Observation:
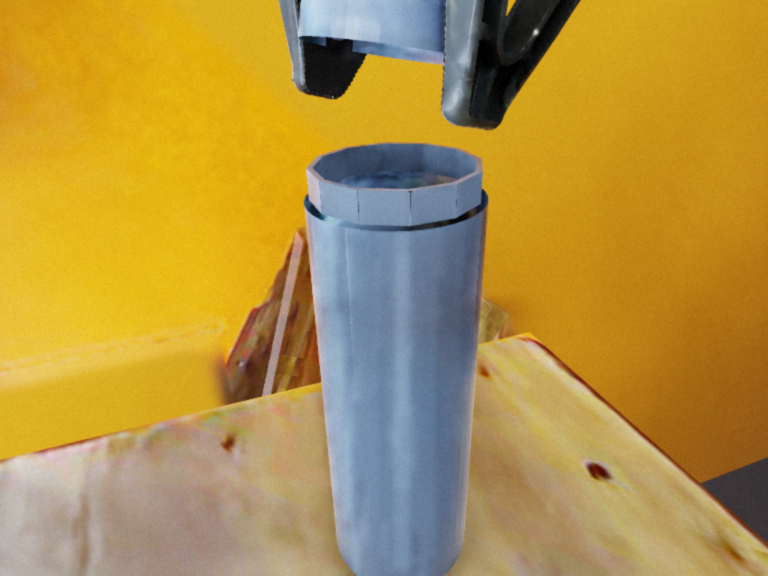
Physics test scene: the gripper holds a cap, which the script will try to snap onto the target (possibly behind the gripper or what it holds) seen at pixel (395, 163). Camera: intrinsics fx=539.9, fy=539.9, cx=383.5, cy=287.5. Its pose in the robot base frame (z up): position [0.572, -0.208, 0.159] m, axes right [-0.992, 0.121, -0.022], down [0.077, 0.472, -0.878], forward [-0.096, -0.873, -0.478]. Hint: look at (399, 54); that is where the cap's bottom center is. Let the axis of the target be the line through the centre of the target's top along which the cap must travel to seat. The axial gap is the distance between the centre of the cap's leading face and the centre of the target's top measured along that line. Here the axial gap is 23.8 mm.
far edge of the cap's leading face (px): (397, 59)
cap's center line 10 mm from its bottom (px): (406, 4)
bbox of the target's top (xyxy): [307, 142, 482, 190]
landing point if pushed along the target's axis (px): (400, 159)
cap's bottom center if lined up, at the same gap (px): (393, 55)
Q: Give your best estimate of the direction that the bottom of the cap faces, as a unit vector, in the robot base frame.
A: [0.18, 0.13, -0.98]
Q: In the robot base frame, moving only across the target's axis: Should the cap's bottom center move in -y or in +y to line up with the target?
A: +y
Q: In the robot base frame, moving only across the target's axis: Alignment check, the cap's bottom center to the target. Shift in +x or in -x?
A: +x
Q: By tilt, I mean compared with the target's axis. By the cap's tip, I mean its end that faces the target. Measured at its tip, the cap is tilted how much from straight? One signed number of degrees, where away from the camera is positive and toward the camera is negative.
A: -9°
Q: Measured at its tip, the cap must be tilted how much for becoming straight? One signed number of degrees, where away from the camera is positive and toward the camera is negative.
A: +9°
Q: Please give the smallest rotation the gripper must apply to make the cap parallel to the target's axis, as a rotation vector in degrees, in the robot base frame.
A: [-7, 10, 0]
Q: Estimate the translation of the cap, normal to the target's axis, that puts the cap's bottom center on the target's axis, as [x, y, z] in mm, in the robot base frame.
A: [1.8, 3.5, 0.0]
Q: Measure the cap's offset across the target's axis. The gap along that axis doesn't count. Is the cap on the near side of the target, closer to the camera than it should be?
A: No
